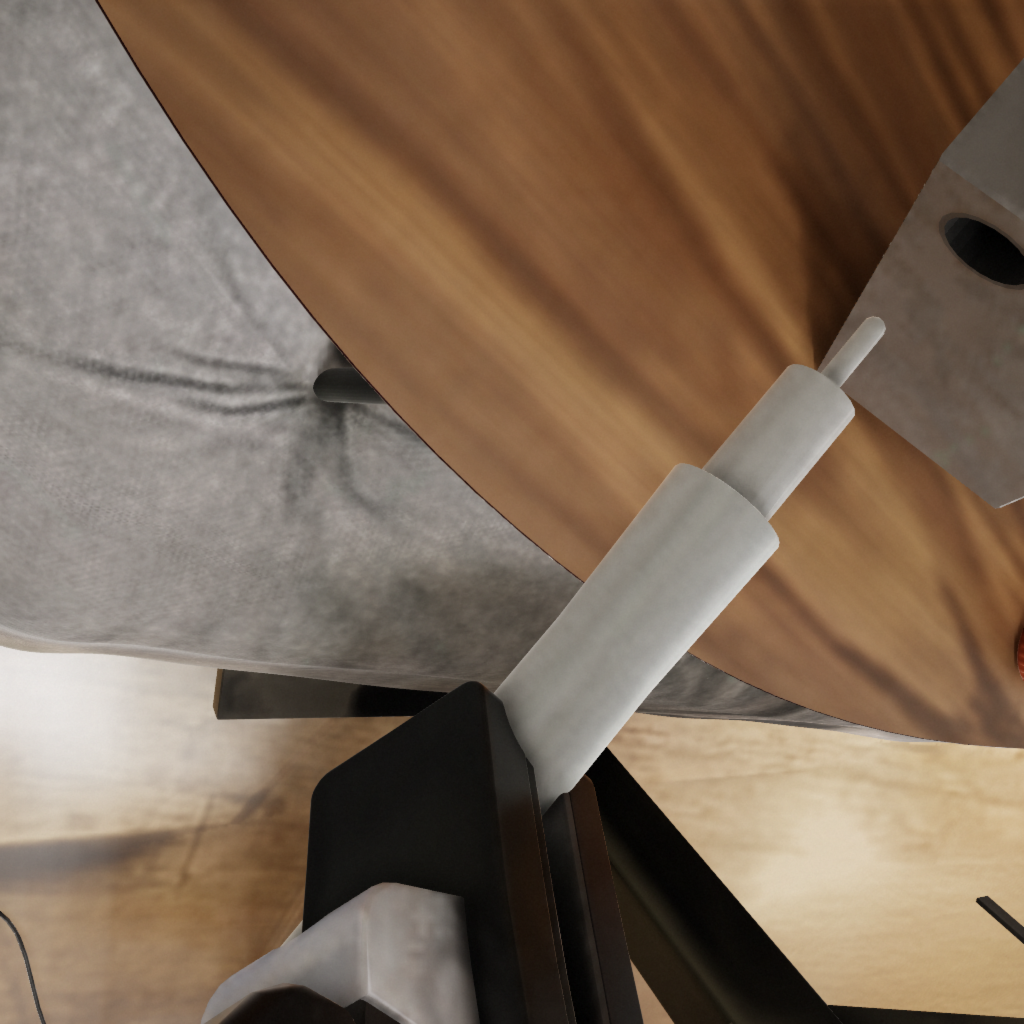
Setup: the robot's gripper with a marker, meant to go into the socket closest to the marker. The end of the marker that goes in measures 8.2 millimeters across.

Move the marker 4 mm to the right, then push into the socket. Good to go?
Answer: No. Swing the marker's rear end 7 degrees away from the viewer, pivoting on its leading end. Then make that move, and slide it straight in.

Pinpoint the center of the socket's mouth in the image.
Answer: (986, 251)

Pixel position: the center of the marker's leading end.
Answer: (880, 319)

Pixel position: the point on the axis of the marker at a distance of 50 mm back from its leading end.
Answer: (565, 699)

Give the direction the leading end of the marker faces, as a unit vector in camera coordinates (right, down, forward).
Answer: [0.65, -0.75, 0.13]

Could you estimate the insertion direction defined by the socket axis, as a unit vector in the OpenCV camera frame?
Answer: [0.65, -0.76, 0.01]

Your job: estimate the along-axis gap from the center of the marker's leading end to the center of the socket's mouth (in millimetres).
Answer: 12 mm

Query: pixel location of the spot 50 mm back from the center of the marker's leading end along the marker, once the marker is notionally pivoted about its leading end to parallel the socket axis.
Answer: (561, 694)

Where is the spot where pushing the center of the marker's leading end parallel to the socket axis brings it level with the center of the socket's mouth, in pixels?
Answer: (957, 229)
